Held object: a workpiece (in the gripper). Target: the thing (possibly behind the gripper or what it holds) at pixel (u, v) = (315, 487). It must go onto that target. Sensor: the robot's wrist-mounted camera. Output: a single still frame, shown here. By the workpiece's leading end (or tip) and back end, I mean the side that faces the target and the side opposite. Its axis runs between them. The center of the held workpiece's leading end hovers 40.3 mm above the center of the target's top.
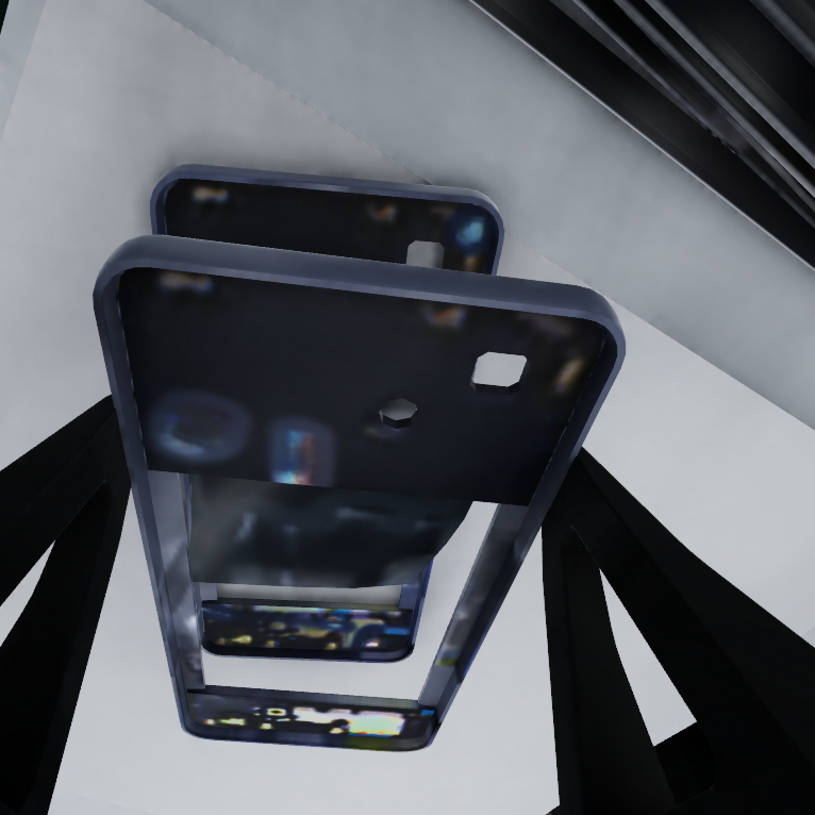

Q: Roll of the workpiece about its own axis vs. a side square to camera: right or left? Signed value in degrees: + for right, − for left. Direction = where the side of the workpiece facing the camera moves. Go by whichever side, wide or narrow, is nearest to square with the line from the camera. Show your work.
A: Across its leading end, its midline runs from [159, 567] to [490, 595]
Square to the camera, that would run from [160, 571] to [492, 591]
So it's rolled about 2° right
Answer: 2

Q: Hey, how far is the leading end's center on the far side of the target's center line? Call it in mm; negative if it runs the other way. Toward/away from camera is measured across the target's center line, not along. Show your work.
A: Leading end at [328, 581], target at [315, 487]
Gap along the axis ≈ 40.3 mm
Pushed straight on, it lands at [332, 473]
Its miss has a component of 14.7 px closer to the camera
Scale that way ≈ 2.73 px/mm
Offset = 14.7 / 2.73 = 5.4 mm
Answer: -5.4

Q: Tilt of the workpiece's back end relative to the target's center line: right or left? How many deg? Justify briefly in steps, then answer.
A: Leading end at [328, 581]
10 mm back along its center line: [325, 619]
If it were straight, that would be at [326, 615]
The difference has a component of 1.0 px left
At about 4.52 px/mm, that's 1.0 / 4.52 = 0.2 mm
Its back end leans asin(0.2 / 10) = 1° that way, so its leading end points right
Answer: 1 degree left

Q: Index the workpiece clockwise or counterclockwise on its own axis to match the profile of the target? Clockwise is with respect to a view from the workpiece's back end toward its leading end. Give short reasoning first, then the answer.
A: Across its leading end, its midline runs from [159, 567] to [490, 595]
Matched to the target, that would run from [160, 570] to [491, 592]
So it's rolled about 2° clockwise
Answer: counterclockwise

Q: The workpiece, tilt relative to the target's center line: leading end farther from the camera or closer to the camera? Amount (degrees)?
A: 8 degrees closer

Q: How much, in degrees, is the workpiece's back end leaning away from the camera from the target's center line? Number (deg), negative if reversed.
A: 8
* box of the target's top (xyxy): [141, 165, 515, 666]
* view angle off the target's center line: 40 degrees
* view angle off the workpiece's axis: 56 degrees
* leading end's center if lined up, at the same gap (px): [307, 595]
